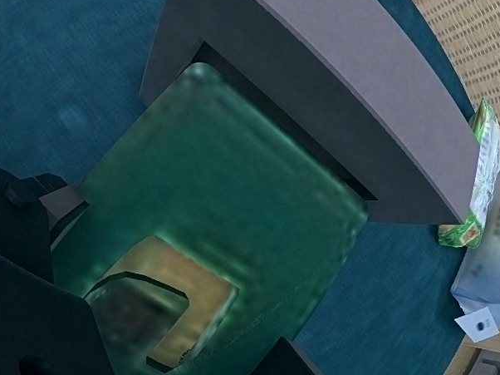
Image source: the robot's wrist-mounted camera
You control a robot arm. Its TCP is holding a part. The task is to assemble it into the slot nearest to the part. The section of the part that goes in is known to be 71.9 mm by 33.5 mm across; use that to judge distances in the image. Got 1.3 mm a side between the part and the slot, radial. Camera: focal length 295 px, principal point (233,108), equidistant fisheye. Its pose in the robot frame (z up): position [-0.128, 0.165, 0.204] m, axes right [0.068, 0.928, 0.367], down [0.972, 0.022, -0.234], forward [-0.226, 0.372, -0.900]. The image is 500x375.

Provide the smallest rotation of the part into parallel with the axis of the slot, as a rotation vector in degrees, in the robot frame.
[0, 0, 0]
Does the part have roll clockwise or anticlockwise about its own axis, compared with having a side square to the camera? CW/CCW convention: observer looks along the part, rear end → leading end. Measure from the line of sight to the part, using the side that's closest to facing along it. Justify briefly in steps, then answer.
Across its leading end, its midline runs from (189,79) to (337,204)
Square to the camera, that would run from (186,94) to (355,202)
So it's rolled about 19° clockwise
So: Clockwise
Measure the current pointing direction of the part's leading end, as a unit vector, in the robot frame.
[-0.76, 0.65, 0.00]
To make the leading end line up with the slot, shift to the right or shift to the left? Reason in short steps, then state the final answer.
Leading end at (270,148), slot at (271,138)
Gap along the axis ≈ 2.5 mm
Pushed straight in, it lands at (274,142)
Its miss has a component of 4.7 px to the right
Scale that way ≈ 3.03 px/mm
Offset = 4.7 / 3.03 = 1.6 mm
So: Left
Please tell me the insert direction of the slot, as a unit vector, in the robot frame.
[-0.76, 0.65, 0.00]
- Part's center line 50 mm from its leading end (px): (180,278)
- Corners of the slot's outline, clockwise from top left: (199,36), (378,200), (313,199), (173,80)
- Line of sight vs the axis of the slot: 66 degrees
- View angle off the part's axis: 68 degrees
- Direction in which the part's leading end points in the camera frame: [0.55, -0.73, 0.41]
